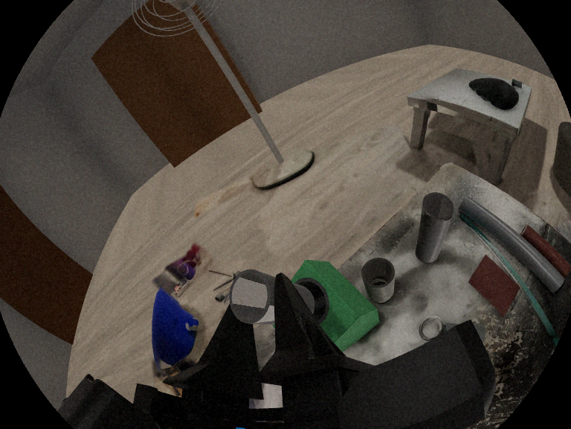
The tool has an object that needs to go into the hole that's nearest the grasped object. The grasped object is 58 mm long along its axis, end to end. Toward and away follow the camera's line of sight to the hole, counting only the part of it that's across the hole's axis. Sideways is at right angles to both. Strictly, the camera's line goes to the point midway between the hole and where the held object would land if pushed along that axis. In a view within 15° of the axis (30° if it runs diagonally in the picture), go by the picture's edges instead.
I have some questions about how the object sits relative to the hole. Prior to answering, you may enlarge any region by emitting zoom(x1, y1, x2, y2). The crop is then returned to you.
zoom(210, 220, 370, 380)
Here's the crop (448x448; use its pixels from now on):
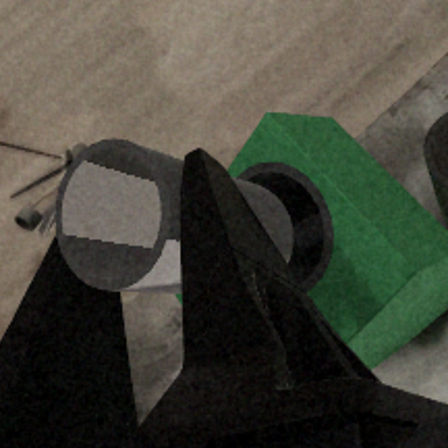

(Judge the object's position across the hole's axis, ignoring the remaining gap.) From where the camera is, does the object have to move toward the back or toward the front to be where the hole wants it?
back

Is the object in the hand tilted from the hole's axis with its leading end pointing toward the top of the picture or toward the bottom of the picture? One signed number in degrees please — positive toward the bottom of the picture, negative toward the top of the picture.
8.3

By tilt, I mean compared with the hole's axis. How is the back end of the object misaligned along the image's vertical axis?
Tilted up

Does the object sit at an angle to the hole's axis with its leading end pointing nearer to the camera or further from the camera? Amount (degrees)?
further, 13.1°

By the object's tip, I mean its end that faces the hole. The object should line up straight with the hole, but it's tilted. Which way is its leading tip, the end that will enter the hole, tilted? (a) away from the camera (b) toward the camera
a

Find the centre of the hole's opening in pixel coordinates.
(272, 230)

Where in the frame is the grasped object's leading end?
(241, 237)

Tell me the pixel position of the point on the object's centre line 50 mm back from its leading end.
(130, 217)

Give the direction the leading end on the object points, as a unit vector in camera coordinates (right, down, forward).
[0.54, 0.43, 0.73]

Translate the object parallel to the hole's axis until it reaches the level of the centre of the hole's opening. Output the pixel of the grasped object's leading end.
(277, 232)

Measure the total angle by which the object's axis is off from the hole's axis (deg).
15.5°
